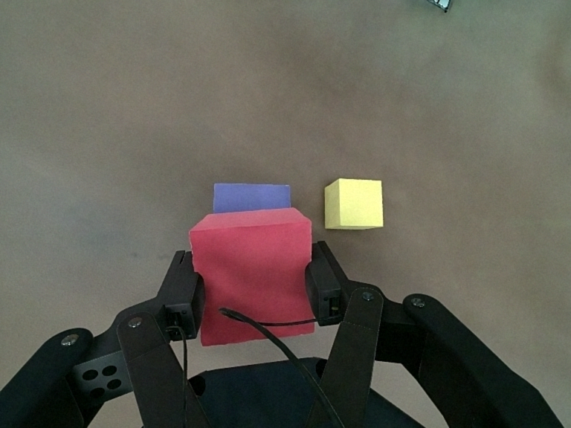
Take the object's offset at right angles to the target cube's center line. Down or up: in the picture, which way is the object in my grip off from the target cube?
down

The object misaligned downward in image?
Yes

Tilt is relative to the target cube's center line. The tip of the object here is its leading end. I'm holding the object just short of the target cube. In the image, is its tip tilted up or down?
Up

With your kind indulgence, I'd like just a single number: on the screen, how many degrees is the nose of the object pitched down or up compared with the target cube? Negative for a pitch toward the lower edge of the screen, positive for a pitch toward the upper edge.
+16°

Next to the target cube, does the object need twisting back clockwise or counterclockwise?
clockwise

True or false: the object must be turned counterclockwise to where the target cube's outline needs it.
False

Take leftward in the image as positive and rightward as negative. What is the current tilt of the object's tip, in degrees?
-3°

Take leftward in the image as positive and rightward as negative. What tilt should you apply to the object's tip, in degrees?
3°

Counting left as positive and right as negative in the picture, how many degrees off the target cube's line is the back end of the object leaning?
3°

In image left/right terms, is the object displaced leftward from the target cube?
No

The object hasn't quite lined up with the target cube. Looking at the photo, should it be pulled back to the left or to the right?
It should be pulled back to the left.
